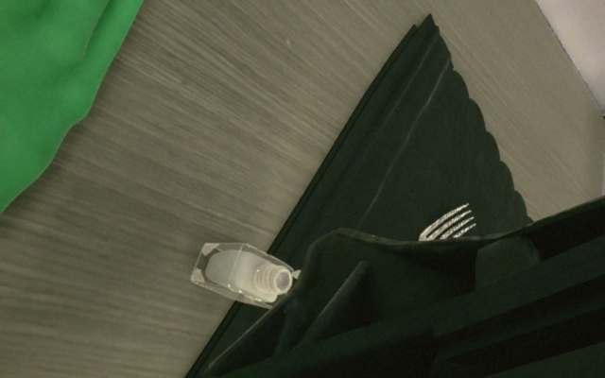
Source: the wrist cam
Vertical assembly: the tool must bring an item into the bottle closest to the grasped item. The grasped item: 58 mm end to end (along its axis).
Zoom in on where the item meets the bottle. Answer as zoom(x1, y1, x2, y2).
zoom(250, 220, 350, 320)
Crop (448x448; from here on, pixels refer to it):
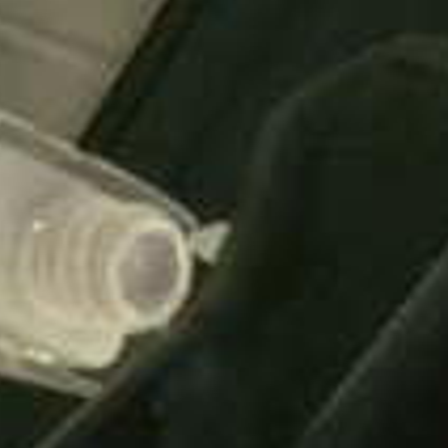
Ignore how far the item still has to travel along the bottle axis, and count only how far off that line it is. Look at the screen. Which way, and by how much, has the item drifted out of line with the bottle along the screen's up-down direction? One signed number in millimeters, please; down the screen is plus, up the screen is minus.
-3.1 mm
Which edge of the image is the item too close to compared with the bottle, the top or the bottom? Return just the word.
top
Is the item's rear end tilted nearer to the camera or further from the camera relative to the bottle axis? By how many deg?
Unclear from this view: probably between 23° nearer and 9° further. I'd look again from closer, or from another side.
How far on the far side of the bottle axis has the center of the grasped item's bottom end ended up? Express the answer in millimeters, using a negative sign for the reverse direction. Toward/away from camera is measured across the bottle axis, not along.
+4.0
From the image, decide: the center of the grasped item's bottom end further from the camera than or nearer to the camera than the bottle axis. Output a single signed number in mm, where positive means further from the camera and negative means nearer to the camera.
+4.0
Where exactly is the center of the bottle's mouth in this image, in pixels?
(151, 270)
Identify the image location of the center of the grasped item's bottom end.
(199, 241)
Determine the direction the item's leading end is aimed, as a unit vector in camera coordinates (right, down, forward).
[-0.55, 0.09, 0.83]
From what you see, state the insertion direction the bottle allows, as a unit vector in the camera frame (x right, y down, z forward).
[-0.69, 0.06, 0.73]
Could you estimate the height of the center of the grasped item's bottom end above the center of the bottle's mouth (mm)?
1.5
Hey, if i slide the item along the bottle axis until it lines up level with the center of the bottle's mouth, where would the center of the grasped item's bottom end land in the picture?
(188, 239)
